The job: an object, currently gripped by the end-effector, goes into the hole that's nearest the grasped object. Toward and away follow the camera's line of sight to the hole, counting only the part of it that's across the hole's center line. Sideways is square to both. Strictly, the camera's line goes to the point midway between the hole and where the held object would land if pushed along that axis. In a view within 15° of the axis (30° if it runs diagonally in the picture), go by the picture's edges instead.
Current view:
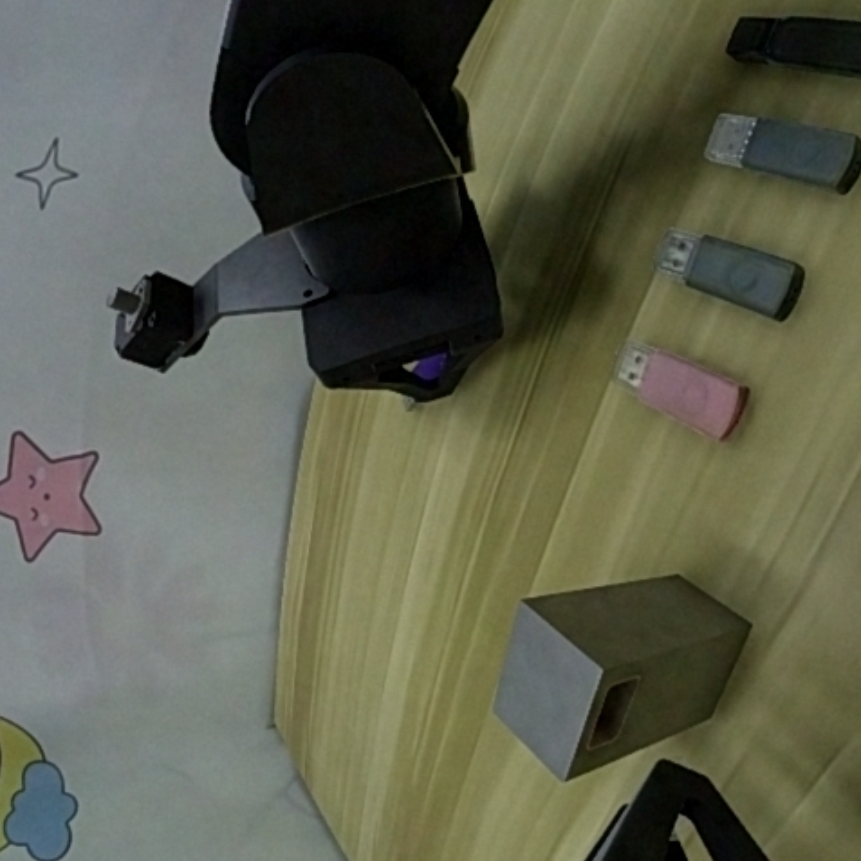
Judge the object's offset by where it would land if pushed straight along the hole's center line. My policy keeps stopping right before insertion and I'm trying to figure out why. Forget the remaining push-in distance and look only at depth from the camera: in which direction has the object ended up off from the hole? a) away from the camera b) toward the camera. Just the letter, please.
a
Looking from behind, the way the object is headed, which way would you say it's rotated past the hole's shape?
Clockwise.
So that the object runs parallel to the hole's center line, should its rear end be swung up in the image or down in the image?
Up
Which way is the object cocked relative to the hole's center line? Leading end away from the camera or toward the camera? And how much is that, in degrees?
Away, 9 degrees
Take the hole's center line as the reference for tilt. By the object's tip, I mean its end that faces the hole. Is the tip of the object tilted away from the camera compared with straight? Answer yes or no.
yes
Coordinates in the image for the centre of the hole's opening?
(613, 713)
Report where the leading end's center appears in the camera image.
(659, 776)
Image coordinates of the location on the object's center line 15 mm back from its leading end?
(686, 821)
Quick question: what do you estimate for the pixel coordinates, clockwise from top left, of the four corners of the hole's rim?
(609, 686), (640, 676), (617, 737), (587, 749)
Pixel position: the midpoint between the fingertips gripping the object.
(662, 793)
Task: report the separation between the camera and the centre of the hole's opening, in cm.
17.1 cm
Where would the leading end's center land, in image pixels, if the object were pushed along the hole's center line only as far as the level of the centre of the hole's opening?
(617, 740)
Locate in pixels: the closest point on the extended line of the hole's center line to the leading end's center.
(657, 751)
